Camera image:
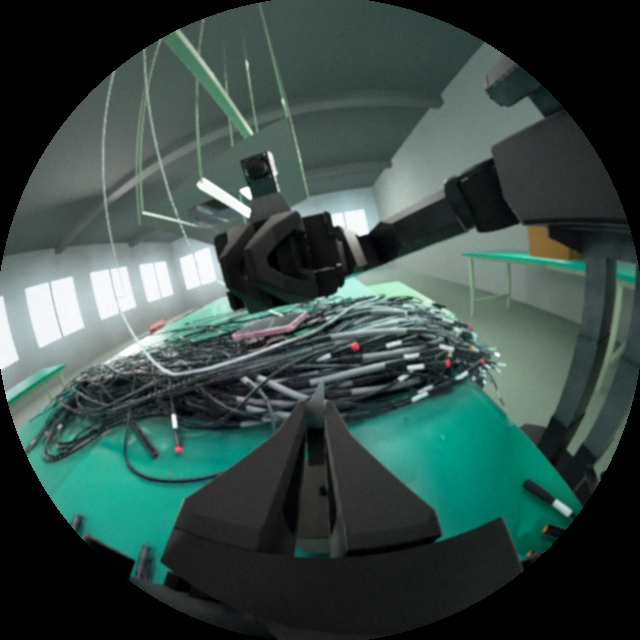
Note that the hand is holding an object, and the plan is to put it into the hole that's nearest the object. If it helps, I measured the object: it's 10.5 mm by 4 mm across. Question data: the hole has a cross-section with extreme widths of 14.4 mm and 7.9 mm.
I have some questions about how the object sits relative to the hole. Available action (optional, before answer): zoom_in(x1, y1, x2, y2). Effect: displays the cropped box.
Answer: zoom_in(250, 410, 350, 510)
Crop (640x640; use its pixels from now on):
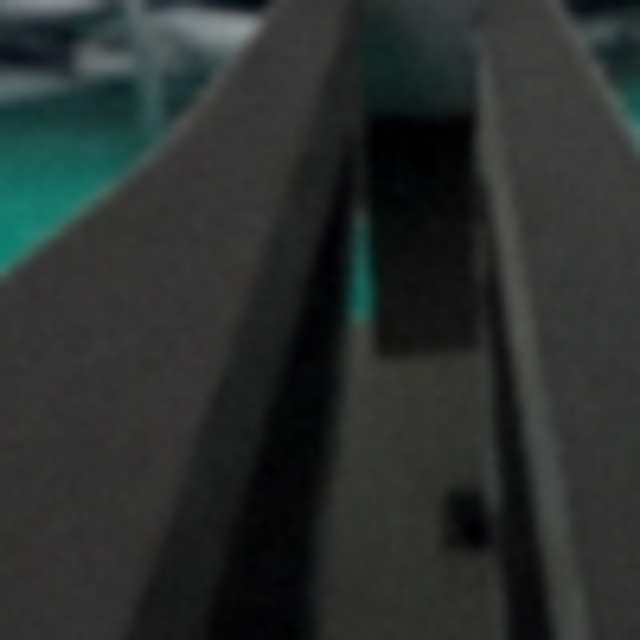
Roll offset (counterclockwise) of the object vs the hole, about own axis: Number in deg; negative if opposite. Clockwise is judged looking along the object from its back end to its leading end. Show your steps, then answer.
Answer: Across its leading end, its midline runs from (371, 350) to (485, 340)
Matched to the hole, that would run from (371, 344) to (485, 346)
So it's rolled about 7° counterclockwise
Answer: 7
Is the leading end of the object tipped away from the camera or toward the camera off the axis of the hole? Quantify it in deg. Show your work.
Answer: If it were straight, the object would be seen about 39° from end-on
It's seen about 34° from end-on
Its back end leans 39 - 34 = 5° toward the camera, so its leading end points away from the camera
Answer: away, 5 deg
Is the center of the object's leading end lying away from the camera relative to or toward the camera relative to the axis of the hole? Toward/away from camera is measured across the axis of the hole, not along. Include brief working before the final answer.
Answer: Leading end at (428, 345), hole at (514, 515)
Gap along the axis ≈ 22.9 mm
Pushed straight in, it lands at (475, 467)
Its miss has a component of 57.9 px away from the camera
Scale that way ≈ 7.8 px/mm
Offset = 57.9 / 7.8 = 7.4 mm
Answer: away
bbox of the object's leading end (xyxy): [370, 324, 488, 366]
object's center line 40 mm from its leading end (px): (421, 49)
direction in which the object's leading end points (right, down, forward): [0.00, 0.95, 0.32]
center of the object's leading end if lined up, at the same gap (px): (470, 397)
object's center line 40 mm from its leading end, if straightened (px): (319, 38)
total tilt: 12 deg
